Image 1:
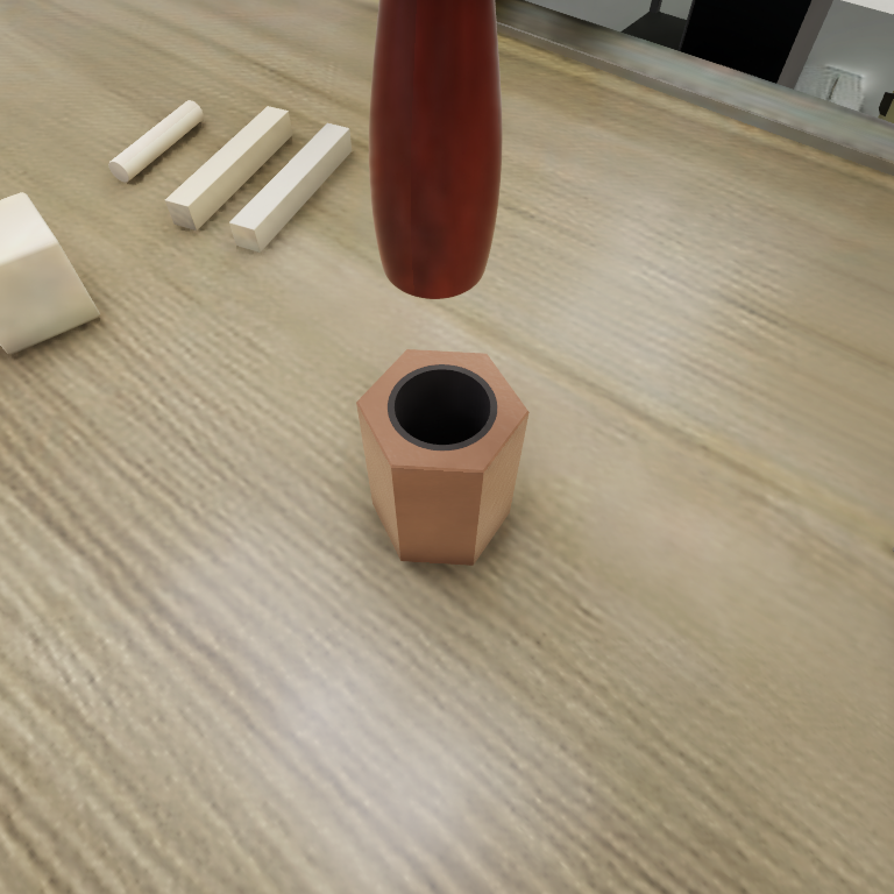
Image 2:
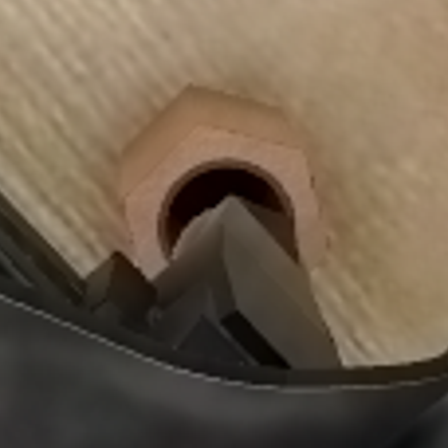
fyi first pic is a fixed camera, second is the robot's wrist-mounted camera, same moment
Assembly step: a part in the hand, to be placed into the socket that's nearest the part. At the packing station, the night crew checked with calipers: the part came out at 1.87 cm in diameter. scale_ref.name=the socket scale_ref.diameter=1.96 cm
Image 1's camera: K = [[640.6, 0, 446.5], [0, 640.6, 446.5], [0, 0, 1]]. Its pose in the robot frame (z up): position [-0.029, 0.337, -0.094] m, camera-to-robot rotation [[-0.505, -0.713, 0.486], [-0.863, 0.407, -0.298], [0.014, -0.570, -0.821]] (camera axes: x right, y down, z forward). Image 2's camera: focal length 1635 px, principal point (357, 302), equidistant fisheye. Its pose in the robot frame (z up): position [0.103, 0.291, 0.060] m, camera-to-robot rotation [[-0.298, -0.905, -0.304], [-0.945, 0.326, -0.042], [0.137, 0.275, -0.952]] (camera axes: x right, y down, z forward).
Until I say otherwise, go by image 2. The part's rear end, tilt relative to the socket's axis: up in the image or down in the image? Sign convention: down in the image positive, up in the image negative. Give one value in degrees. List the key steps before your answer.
Leading end at (233, 261)
10 mm back along its center line: (238, 280)
If it were straight, that would be at (237, 279)
The difference has a component of 1.0 px down in the image
At about 7.15 px/mm, that's 1.0 / 7.15 = 0.1 mm
Its rear end leans asin(0.1 / 10) = 1° that way, so its leading end points up in the image
Final answer: 1
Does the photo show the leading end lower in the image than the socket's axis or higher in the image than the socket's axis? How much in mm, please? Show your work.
Leading end at (233, 261), socket at (226, 227)
Gap along the axis ≈ 33.3 mm
Pushed straight in, it lands at (219, 209)
Its miss has a component of 18.1 px up in the image
Scale that way ≈ 6.06 px/mm
Offset = 18.1 / 6.06 = 3.0 mm
Final answer: higher, 3.0 mm
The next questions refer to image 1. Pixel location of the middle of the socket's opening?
(442, 405)
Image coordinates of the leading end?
(434, 265)
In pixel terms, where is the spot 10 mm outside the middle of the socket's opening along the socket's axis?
(442, 372)
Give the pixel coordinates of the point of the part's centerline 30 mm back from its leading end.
(436, 75)
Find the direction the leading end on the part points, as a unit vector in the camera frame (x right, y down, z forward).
[-0.03, 0.56, 0.83]
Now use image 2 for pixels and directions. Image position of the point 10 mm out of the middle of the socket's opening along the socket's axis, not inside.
(230, 241)
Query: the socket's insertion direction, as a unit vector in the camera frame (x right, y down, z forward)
[-0.14, -0.27, 0.95]
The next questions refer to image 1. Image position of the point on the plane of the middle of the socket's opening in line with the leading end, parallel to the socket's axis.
(434, 395)
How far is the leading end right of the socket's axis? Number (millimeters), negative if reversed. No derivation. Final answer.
-1.7
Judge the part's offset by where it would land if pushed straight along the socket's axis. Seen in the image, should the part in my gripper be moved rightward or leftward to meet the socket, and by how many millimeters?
Rightward, 1.7 mm
